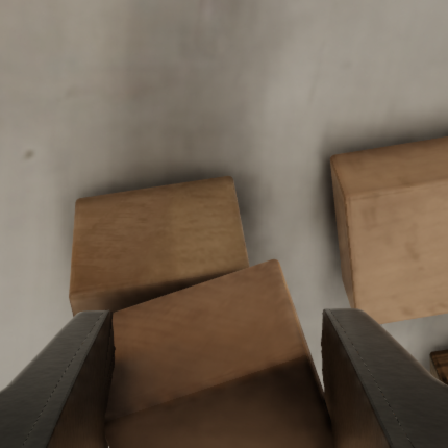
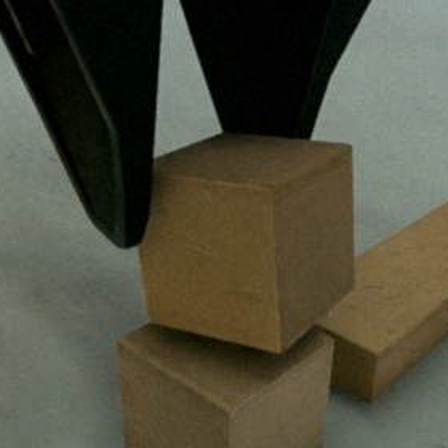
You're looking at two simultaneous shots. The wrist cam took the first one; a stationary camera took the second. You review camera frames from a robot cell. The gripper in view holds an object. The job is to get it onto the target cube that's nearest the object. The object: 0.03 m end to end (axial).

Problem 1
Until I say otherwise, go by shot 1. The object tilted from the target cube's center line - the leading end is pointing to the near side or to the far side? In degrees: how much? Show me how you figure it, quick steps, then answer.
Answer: If it were straight, the object would be seen about 41° from end-on
It's seen about 32° from end-on
Its tail end leans 41 - 32 = 9° to the near side, so its leading end points to the far side
So: far side, 9°

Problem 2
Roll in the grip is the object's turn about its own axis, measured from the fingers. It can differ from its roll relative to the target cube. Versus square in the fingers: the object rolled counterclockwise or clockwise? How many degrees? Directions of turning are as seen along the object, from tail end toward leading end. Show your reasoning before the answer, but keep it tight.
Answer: Across its leading end, its midline runs from (133, 388) to (303, 332)
Square in the fingers, that would run from (128, 366) to (307, 354)
So it's rolled about 17° counterclockwise
So: counterclockwise, 17°

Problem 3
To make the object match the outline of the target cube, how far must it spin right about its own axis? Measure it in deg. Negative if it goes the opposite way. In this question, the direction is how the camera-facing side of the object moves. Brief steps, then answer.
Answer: Across its leading end, its midline runs from (133, 388) to (303, 332)
Matched to the target cube, that would run from (129, 375) to (306, 345)
So it's rolled about 10° left
So: 10
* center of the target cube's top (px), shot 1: (172, 352)
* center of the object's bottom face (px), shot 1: (218, 360)
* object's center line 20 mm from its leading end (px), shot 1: (229, 432)
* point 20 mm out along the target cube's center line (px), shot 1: (177, 440)
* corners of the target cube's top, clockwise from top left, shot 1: (66, 295), (251, 267), (269, 405), (99, 431)
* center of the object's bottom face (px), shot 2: (255, 305)
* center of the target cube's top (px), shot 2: (228, 337)
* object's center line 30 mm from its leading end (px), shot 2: (243, 155)
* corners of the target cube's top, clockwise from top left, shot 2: (113, 338), (227, 279), (338, 337), (229, 412)
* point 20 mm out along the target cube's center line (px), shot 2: (230, 246)
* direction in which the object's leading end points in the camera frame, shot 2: [0.03, 0.91, 0.41]
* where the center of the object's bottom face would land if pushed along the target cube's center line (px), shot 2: (254, 321)
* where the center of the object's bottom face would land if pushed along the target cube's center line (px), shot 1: (216, 345)
